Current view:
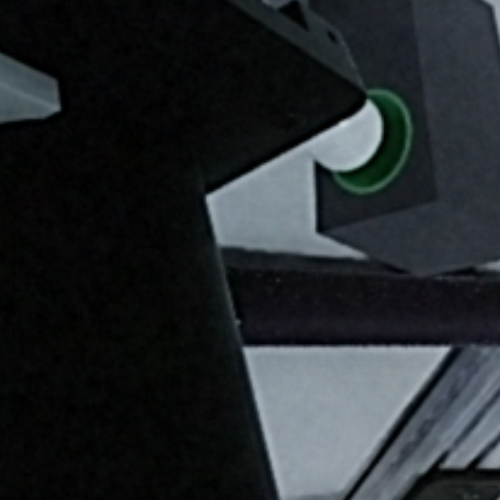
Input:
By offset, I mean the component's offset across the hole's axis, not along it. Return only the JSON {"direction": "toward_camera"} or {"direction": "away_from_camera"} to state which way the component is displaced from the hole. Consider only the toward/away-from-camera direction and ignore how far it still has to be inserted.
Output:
{"direction": "toward_camera"}
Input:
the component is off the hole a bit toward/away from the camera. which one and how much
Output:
toward, 9.2 mm
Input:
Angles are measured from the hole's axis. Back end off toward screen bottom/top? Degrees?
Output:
Toward screen top, 7°
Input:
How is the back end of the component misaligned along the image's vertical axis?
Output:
Tilted up
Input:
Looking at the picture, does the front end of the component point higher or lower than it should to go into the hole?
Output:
lower
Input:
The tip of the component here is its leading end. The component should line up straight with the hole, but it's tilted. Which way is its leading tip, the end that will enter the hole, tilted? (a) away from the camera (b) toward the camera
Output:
a
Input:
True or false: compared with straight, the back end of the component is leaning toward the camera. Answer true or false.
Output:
true
